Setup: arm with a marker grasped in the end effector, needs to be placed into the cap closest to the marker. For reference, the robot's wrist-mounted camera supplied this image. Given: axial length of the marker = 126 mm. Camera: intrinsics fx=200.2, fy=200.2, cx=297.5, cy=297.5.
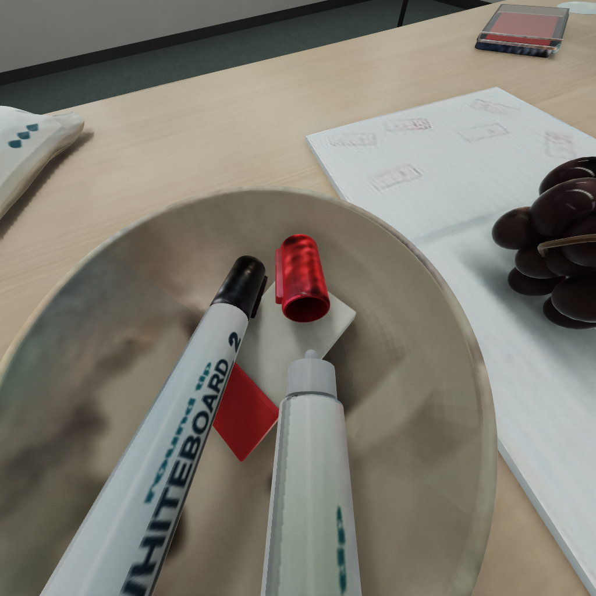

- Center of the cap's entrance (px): (306, 310)
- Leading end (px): (311, 350)
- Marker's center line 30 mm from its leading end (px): (310, 522)
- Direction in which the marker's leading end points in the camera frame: [0.05, -0.73, 0.68]
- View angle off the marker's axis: 62°
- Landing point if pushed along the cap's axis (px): (306, 309)
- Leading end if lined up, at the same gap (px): (311, 350)

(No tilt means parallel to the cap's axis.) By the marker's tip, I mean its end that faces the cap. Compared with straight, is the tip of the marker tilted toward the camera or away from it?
The tip is tilted 4° away from the camera.

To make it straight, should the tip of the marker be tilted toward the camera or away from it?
The tip should be tilted 4° toward the camera.

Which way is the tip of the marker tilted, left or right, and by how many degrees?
Right, 7 degrees

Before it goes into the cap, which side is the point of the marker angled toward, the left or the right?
It's angled toward the right.
